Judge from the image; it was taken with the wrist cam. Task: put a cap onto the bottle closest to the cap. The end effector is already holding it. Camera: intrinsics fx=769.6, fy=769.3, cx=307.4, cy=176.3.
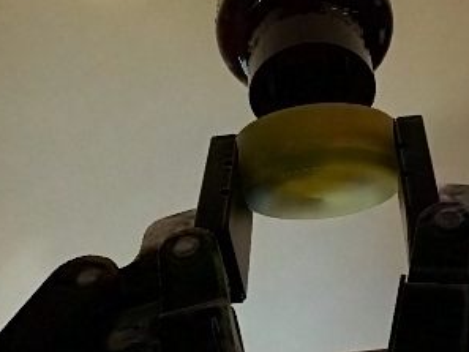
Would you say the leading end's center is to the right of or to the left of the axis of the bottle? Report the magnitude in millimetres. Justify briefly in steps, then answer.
Leading end at (316, 139), bottle at (312, 94)
Gap along the axis ≈ 14.9 mm
Pushed straight on, it lands at (311, 100)
Its miss has a component of 1.4 px left
Scale that way ≈ 3.89 px/mm
Offset = 1.4 / 3.89 = 0.4 mm
=> 0.4 mm left

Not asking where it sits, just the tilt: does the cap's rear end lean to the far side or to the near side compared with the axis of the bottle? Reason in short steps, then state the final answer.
Leading end at (316, 139)
10 mm back along its center line: (320, 177)
If it were straight, that would be at (319, 169)
The difference has a component of 11.1 px to the far side
At about 2.9 px/mm, that's 11.1 / 2.9 = 3.8 mm
Its rear end leans asin(3.8 / 10) = 22° that way, so its leading end points to the near side
=> far side
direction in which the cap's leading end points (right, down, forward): [-0.10, -0.93, 0.36]
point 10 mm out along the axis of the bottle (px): (315, 120)
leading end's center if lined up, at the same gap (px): (317, 134)
